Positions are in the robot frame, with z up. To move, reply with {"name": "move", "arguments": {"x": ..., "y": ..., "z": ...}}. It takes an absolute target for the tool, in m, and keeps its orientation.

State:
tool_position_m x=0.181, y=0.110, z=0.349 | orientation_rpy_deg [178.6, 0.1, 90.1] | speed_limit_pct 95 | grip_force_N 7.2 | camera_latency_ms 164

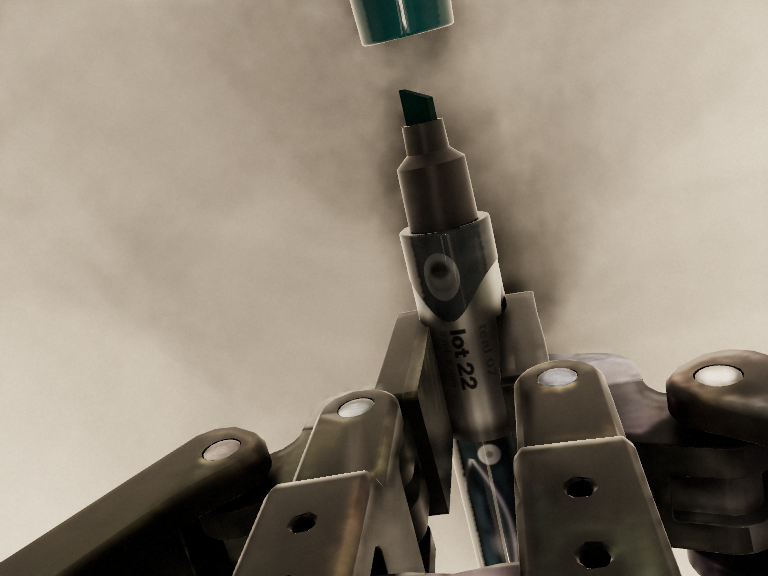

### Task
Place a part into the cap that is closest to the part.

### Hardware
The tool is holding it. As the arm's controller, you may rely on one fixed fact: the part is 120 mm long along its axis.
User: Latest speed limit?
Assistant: 95%

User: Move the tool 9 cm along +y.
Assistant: {"name": "move", "arguments": {"x": 0.181, "y": 0.200, "z": 0.349}}
